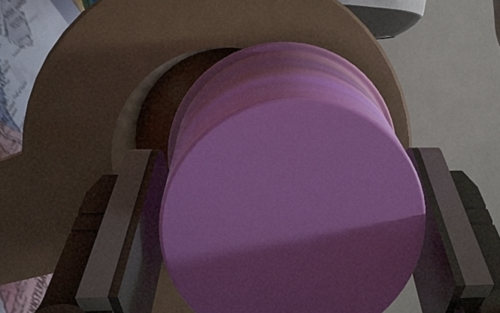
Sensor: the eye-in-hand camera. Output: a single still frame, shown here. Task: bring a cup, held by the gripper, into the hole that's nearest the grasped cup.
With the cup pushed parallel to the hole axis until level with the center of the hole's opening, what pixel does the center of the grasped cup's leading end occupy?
(283, 150)
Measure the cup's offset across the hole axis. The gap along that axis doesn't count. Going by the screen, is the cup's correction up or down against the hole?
The correction is down on the screen.
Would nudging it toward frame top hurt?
Yes
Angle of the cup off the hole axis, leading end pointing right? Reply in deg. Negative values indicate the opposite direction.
1
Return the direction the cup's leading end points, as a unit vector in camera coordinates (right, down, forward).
[-0.11, -0.18, 0.98]
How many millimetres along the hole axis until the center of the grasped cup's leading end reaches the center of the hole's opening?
Hard to tell when looking along the axis: probably 2 to 18 mm. A side view would settle it.
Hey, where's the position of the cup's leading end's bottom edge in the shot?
(285, 259)
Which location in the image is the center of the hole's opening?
(225, 157)
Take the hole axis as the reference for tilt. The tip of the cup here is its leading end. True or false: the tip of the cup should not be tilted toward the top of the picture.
True
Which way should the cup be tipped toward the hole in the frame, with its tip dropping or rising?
dropping
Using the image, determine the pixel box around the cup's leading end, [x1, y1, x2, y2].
[169, 42, 393, 259]
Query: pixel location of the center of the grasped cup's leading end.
(284, 155)
